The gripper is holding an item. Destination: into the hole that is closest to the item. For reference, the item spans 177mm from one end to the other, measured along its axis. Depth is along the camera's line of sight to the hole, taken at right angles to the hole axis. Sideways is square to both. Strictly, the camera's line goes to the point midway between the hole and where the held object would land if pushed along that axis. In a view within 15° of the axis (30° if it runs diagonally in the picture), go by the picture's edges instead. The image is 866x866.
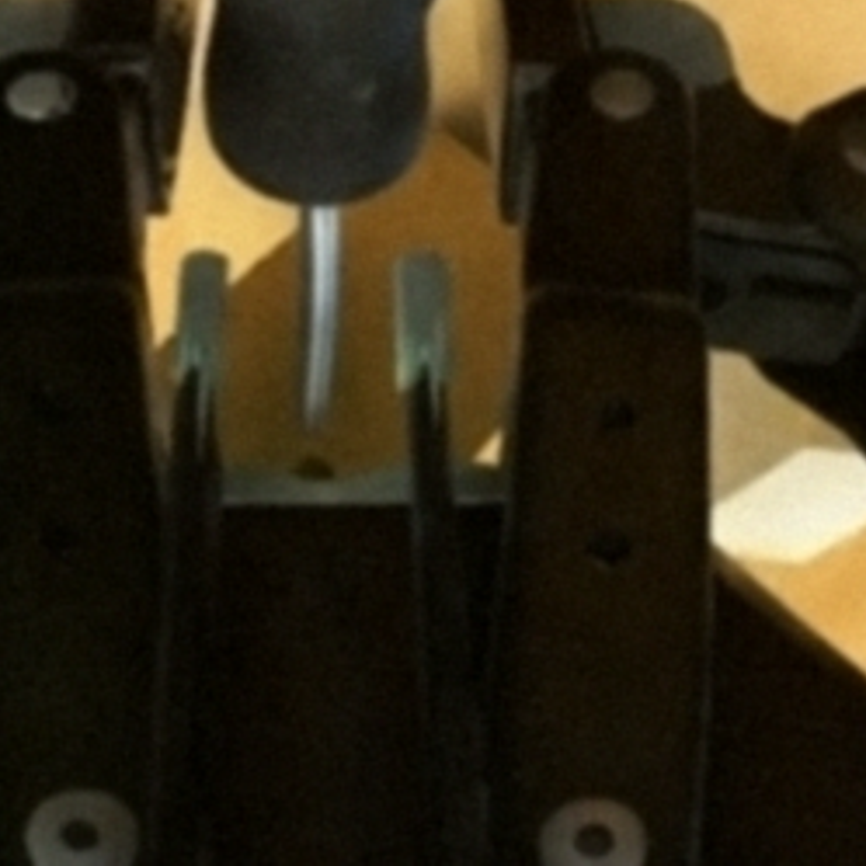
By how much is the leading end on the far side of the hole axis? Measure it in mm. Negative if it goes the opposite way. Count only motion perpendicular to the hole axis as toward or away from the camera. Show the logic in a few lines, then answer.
Leading end at (309, 433), hole at (314, 475)
Gap along the axis ≈ 2.1 mm
Pushed straight in, it lands at (303, 439)
Its miss has a component of 20.6 px away from the camera
Scale that way ≈ 5.68 px/mm
Offset = 20.6 / 5.68 = 3.6 mm
=> 3.6

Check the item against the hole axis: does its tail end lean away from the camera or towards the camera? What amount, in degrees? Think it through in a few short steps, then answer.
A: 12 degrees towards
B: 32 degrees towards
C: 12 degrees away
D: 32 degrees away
Leading end at (309, 433)
50 mm back along its center line: (316, 245)
If it were straight, that would be at (461, 263)
The difference has a component of 64.3 px towards the camera
At about 6.27 px/mm, that's 64.3 / 6.27 = 10.3 mm
Its tail end leans asin(10.3 / 50) = 12° that way, so its leading end points away from the camera
=> A

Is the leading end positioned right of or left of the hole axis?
left

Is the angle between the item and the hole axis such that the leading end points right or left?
right
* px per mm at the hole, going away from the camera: 5.7
